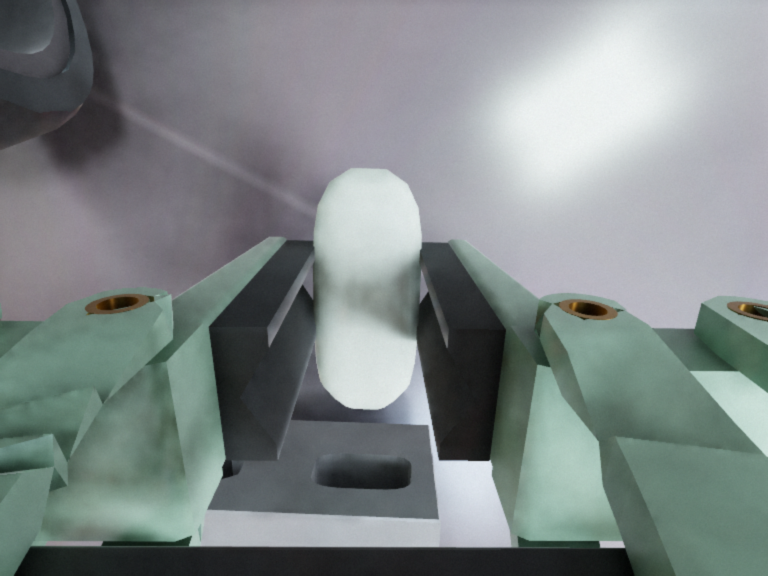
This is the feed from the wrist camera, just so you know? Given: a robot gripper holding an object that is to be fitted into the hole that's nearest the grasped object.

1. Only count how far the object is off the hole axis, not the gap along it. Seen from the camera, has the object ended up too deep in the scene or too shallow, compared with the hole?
Too deep
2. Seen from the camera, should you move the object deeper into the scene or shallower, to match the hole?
Shallower
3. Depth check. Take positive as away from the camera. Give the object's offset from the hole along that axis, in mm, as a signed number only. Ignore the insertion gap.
+1.8
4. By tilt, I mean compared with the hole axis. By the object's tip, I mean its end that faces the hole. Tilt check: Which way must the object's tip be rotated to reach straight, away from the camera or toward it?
The tip must be rotated 2° away from the camera.
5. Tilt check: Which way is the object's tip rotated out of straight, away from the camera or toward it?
The tip is rotated 2° toward the camera.
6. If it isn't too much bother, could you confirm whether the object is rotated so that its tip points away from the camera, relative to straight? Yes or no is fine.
No
